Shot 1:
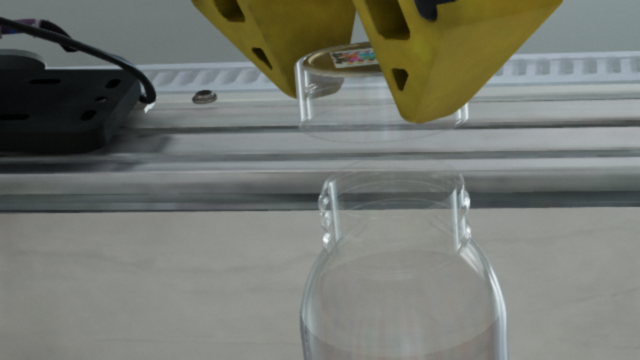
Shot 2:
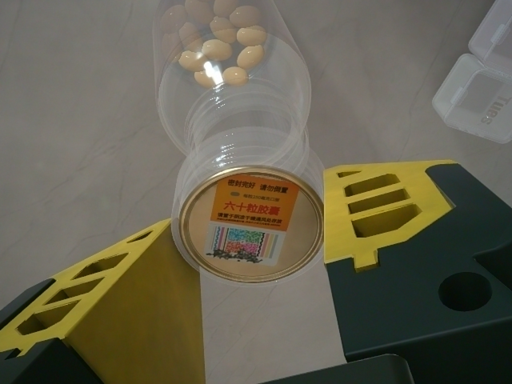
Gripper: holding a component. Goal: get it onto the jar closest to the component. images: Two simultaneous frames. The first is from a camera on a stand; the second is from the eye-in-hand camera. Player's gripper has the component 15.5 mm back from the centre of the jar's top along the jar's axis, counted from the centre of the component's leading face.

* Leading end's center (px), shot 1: (384, 120)
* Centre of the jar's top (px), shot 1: (392, 184)
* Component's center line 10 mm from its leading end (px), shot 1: (380, 77)
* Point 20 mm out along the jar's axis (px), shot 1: (386, 105)
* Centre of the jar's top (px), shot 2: (251, 157)
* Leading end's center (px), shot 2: (252, 192)
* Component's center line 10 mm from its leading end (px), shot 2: (253, 216)
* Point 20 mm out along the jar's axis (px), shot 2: (263, 202)
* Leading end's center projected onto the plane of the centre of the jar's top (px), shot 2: (243, 158)
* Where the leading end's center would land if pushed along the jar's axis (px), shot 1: (388, 181)
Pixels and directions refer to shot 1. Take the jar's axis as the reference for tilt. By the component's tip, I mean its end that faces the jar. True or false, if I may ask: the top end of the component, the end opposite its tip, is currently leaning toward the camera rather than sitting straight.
False
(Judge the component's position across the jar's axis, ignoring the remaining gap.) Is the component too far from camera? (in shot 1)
Yes
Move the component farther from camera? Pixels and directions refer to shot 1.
No
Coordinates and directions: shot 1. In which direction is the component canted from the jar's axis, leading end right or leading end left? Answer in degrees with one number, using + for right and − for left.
-0.4
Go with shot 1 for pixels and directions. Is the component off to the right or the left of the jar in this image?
The left
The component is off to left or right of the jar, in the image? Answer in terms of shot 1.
Left
